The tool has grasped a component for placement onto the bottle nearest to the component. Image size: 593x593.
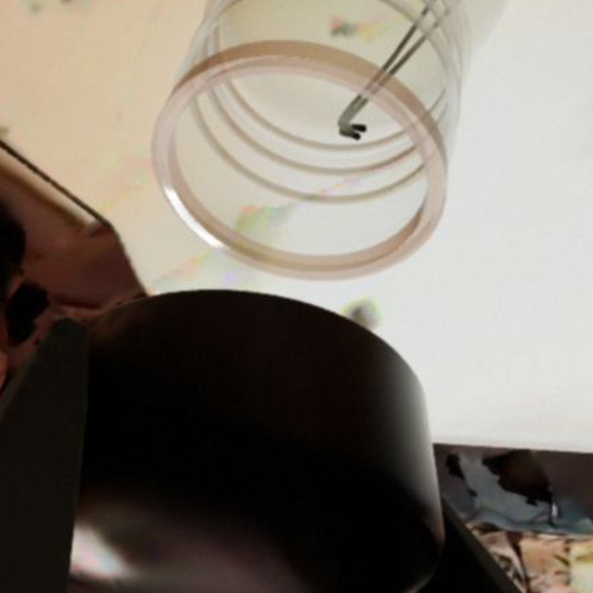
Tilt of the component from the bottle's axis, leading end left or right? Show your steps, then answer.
Leading end at (236, 410)
20 mm back along its center line: (220, 554)
If it were straight, that would be at (195, 554)
The difference has a component of 24.8 px right
At about 8.09 px/mm, that's 24.8 / 8.09 = 3.1 mm
Its tail end leans asin(3.1 / 20) = 9° that way, so its leading end points left
So: Left
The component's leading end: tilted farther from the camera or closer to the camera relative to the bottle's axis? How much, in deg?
Farther, 6 degrees
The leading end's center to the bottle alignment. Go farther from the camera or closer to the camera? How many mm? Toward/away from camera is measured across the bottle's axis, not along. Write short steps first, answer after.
Leading end at (236, 410), bottle at (291, 188)
Gap along the axis ≈ 29.9 mm
Pushed straight on, it lands at (279, 257)
Its miss has a component of 68.6 px farther from the camera
Scale that way ≈ 4.05 px/mm
Offset = 68.6 / 4.05 = 16.9 mm
So: Closer, 16.9 mm
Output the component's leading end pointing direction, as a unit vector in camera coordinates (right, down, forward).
[0.07, -0.68, 0.73]
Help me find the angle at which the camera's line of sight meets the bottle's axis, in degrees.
45 degrees
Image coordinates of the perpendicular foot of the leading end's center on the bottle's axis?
(243, 349)
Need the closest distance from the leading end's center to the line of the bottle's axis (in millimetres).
17.0 mm
